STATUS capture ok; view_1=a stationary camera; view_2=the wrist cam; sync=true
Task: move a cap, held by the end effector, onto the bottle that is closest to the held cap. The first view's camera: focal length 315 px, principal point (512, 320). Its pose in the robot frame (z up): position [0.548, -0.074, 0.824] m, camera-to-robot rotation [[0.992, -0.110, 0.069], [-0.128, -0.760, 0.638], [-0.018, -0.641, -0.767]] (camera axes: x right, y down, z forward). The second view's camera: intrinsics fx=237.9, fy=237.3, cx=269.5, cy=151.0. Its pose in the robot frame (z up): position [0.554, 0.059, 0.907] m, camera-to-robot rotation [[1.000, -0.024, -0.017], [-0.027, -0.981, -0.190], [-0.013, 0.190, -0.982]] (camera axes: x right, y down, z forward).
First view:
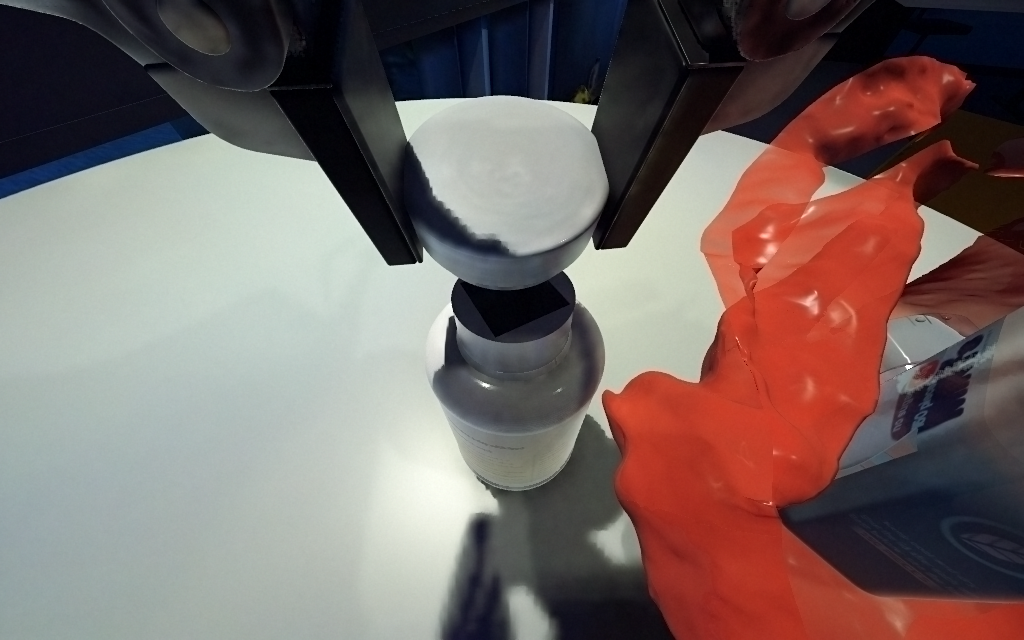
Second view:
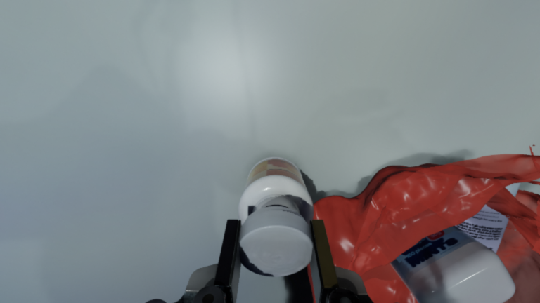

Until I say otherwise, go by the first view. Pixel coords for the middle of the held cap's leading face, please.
(504, 220)
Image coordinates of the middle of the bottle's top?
(513, 292)
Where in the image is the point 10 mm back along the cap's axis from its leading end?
(505, 187)
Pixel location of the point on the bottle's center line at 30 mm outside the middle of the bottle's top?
(510, 177)
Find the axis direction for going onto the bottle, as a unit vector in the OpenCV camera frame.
[0.02, 0.64, 0.77]
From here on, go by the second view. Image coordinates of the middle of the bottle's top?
(276, 227)
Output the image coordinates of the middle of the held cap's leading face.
(274, 230)
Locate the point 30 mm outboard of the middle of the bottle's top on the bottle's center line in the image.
(277, 257)
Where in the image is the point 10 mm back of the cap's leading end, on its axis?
(275, 244)
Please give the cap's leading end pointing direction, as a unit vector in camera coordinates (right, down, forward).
[-0.01, -0.50, 0.87]
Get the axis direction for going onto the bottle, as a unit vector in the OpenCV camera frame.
[0.01, -0.19, 0.98]
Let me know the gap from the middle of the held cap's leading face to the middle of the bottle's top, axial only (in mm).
16.3 mm
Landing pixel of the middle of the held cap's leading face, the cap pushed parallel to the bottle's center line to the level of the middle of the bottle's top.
(274, 216)
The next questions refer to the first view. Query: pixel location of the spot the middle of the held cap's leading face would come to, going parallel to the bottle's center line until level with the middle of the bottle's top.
(506, 273)
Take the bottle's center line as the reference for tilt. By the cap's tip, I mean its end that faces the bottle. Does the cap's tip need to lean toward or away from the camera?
It needs to lean toward the camera.
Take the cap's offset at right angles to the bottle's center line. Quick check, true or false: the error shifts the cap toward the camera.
False
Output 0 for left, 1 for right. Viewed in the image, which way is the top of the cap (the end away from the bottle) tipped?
1
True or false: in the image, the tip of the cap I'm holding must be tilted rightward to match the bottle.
True
